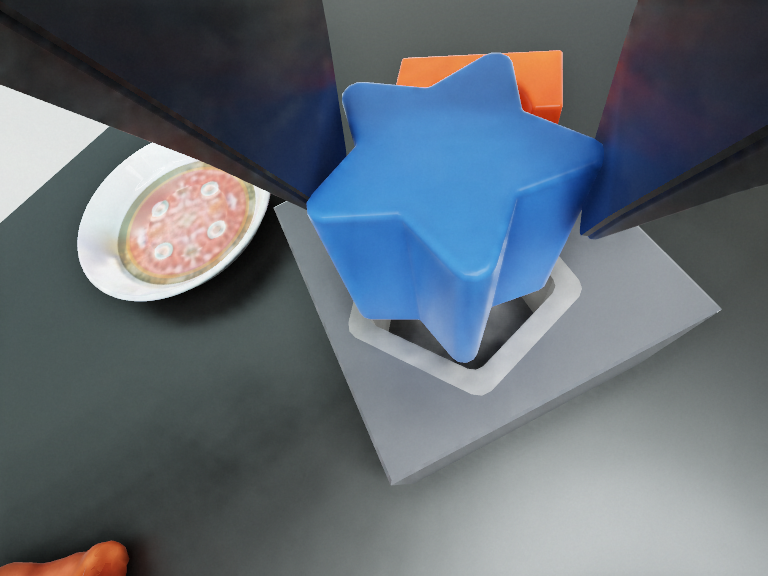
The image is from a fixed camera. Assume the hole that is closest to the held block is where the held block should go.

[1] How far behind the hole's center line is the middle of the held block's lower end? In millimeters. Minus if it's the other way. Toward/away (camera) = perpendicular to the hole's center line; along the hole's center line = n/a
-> 0
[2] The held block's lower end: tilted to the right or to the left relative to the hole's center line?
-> Left
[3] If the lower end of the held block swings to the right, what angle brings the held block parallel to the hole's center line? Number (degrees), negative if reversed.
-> 2
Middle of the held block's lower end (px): (445, 272)
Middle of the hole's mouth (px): (454, 277)
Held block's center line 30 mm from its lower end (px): (444, 189)
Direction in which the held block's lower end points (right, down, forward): [0.15, 0.43, 0.89]
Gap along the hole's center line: 3 mm
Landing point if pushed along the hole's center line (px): (446, 277)
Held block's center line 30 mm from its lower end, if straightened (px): (438, 190)
